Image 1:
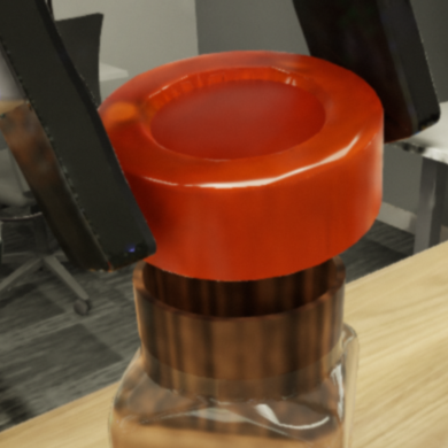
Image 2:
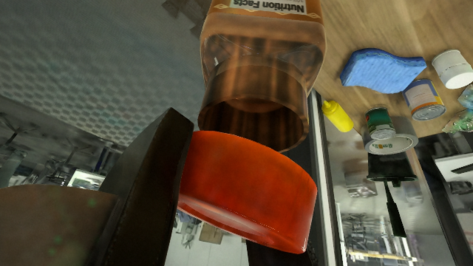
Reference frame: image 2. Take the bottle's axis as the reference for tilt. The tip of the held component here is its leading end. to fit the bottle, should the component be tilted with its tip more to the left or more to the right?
left

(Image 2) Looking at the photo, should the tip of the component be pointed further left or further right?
It should be pointed further left.

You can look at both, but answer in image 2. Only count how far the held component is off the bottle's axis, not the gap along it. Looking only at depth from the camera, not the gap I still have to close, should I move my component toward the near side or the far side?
Toward the near side.

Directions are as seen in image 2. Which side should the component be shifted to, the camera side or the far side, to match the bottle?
The camera side, 2 mm.

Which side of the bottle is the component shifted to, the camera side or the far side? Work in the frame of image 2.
The far side, 2 mm.

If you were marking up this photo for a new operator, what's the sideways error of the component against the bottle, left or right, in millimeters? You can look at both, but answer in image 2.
Left, 2 mm

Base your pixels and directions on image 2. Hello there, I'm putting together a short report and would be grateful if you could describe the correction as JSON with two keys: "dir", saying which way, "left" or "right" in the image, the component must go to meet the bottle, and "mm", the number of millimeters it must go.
{"dir": "right", "mm": 2}
